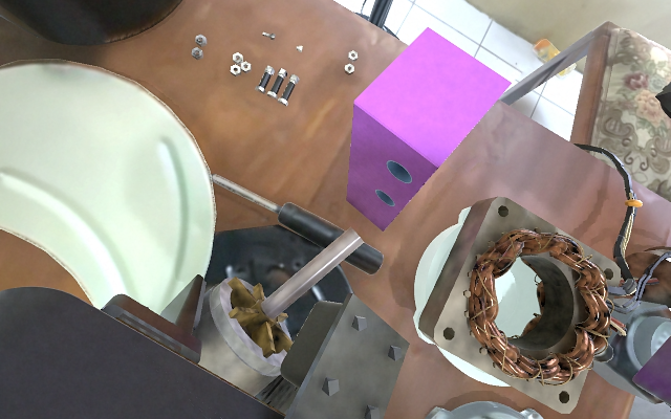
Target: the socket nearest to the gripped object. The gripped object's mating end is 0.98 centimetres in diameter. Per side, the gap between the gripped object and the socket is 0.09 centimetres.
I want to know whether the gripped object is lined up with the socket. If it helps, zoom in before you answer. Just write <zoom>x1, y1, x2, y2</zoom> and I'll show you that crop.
<zoom>300, 160, 430, 290</zoom>
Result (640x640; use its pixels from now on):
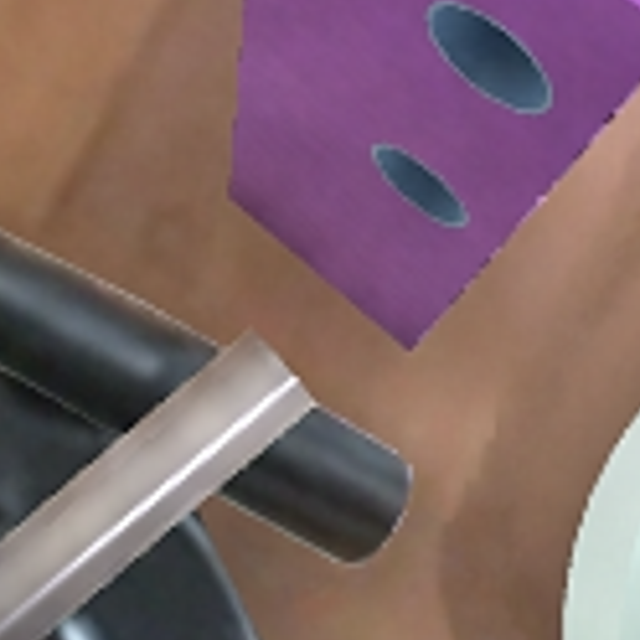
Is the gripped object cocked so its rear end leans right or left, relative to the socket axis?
left
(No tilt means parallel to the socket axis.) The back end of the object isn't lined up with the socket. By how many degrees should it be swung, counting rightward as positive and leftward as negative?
+8°
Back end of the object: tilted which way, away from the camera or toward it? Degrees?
Away from the camera, 8°
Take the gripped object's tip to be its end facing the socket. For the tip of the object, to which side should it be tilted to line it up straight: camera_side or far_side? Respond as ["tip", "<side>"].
["tip", "far_side"]
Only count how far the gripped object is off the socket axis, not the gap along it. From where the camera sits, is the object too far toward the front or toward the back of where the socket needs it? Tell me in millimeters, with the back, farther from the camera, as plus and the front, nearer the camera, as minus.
-5.0 mm
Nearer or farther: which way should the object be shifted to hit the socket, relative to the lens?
Farther
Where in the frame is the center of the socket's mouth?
(419, 186)
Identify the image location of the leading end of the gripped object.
(284, 365)
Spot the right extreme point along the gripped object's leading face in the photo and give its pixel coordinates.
(317, 404)
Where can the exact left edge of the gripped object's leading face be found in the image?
(251, 327)
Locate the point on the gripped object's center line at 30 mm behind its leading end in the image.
(53, 562)
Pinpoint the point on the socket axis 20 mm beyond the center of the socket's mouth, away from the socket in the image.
(296, 324)
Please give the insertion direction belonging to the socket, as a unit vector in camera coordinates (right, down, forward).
[0.67, -0.72, 0.17]
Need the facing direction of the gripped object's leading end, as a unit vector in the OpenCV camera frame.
[0.76, -0.65, 0.01]
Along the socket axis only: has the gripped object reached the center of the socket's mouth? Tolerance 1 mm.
no
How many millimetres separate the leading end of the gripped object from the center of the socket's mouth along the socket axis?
24.8 mm
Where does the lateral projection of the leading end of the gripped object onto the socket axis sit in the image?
(265, 359)
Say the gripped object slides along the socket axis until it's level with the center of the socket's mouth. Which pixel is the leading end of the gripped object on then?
(442, 186)
